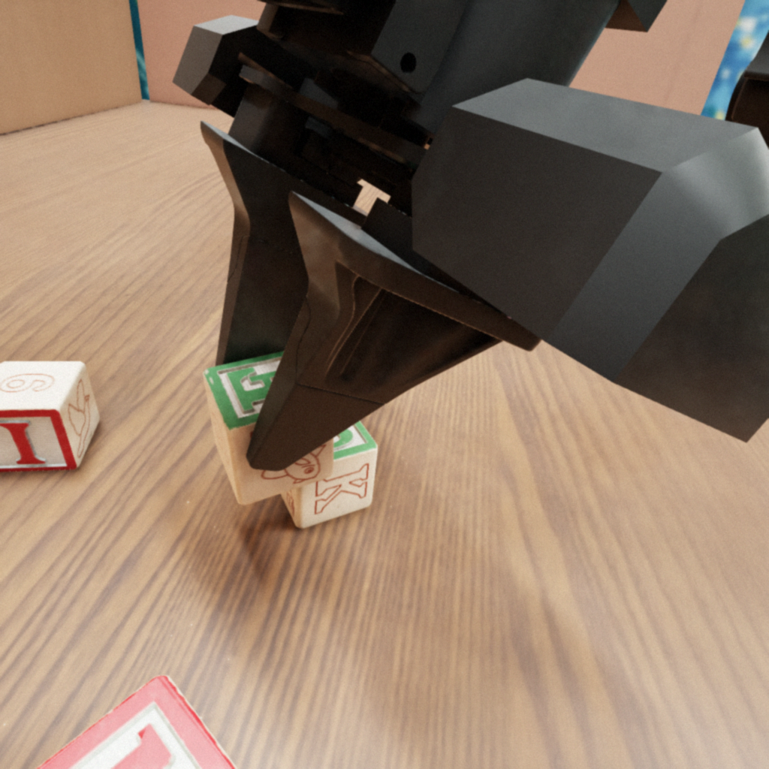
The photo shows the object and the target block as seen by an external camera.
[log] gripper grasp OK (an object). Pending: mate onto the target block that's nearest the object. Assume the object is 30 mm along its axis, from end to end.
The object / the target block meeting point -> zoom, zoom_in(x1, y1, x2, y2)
zoom_in(120, 360, 450, 690)
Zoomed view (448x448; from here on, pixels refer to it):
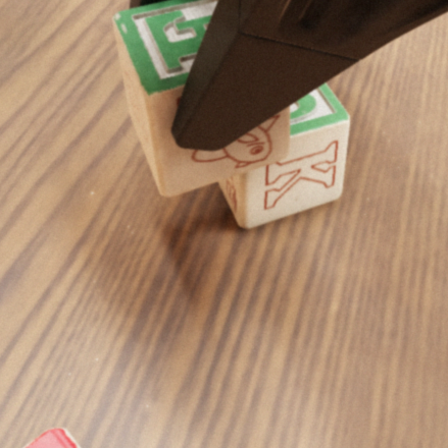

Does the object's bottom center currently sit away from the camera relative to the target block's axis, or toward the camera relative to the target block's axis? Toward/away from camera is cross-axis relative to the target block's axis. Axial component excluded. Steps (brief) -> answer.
Bottom at (208, 135), target block at (275, 96)
Gap along the axis ≈ 2.3 mm
Pushed straight on, it lands at (208, 142)
Its miss has a component of 44.4 px toward the camera
Scale that way ≈ 2.72 px/mm
Offset = 44.4 / 2.72 = 16.3 mm
So: toward

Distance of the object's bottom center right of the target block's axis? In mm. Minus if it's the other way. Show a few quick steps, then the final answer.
Bottom at (208, 135), target block at (275, 96)
Gap along the axis ≈ 2.3 mm
Pushed straight on, it lands at (208, 142)
Its miss has a component of 67.1 px left
Scale that way ≈ 4.09 px/mm
Offset = 67.1 / 4.09 = 16.4 mm
So: -16.4

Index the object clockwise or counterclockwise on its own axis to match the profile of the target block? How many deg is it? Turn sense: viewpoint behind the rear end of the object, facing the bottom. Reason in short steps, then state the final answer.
Across its bottom, its midline runs from (144, 154) to (267, 117)
Matched to the target block, that would run from (144, 154) to (267, 116)
So it's rolled about 0°
So: 0 degrees

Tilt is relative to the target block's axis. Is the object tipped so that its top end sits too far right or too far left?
left

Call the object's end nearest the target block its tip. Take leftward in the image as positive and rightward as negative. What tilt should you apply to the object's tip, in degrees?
2°

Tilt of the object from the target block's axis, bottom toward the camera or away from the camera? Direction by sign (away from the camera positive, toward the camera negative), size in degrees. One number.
1

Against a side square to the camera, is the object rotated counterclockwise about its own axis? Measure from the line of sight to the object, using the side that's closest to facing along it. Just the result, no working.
yes
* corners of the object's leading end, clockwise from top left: (128, 113), (246, 80), (292, 158), (162, 201)
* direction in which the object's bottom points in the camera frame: [-0.05, 0.80, 0.60]
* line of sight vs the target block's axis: 50 degrees
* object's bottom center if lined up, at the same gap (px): (276, 89)
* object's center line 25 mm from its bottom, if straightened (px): (205, 50)
